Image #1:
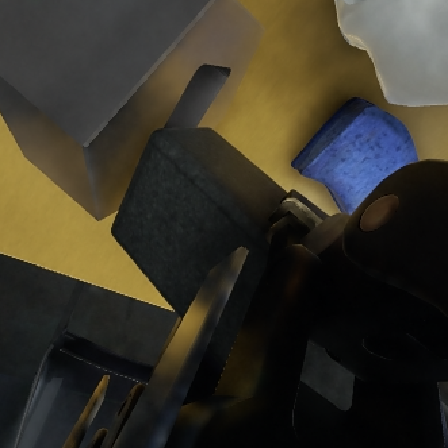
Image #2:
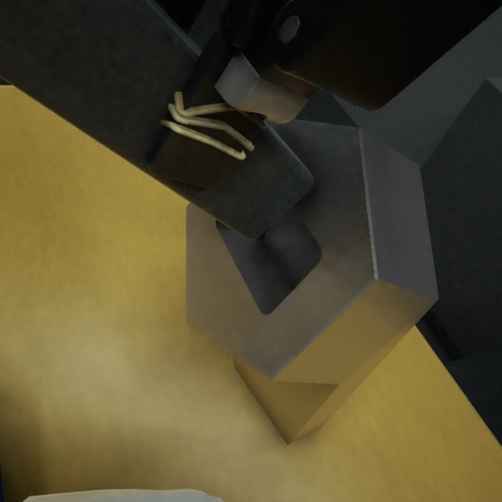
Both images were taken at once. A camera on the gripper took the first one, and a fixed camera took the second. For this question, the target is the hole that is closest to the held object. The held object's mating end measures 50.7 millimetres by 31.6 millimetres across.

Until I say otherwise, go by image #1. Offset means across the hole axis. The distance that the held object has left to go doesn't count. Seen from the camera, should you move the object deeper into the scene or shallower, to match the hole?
Deeper
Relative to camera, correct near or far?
Far
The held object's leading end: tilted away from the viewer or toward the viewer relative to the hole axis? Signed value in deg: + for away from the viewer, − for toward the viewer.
14.2
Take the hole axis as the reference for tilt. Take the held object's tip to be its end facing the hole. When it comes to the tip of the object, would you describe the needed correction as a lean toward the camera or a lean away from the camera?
Toward
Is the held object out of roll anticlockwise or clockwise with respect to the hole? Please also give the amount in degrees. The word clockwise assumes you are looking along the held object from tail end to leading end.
anticlockwise, 2.3°
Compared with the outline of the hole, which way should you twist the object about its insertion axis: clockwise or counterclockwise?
Twist it clockwise.
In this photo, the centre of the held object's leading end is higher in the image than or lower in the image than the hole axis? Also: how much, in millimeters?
lower, 22.8 mm
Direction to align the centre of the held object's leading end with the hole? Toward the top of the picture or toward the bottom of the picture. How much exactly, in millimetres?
up, 22.8 mm
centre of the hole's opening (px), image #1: (184, 124)
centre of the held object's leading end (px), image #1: (157, 177)
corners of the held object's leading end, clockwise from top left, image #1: (150, 124), (207, 125), (161, 210), (106, 229)
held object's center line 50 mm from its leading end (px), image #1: (250, 272)
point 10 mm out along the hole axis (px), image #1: (203, 140)
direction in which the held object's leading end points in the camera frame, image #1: [-0.69, -0.66, 0.29]
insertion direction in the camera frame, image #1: [-0.76, -0.65, 0.05]
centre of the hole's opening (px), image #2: (263, 236)
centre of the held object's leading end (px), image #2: (253, 172)
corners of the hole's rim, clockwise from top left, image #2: (262, 160), (326, 256), (264, 319), (212, 220)
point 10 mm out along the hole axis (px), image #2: (244, 230)
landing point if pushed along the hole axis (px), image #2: (265, 177)
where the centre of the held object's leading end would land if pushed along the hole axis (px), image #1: (144, 166)
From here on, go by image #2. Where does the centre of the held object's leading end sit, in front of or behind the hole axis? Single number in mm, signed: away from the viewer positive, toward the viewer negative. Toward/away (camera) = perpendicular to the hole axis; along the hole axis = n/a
10.4
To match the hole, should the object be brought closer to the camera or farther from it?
Closer
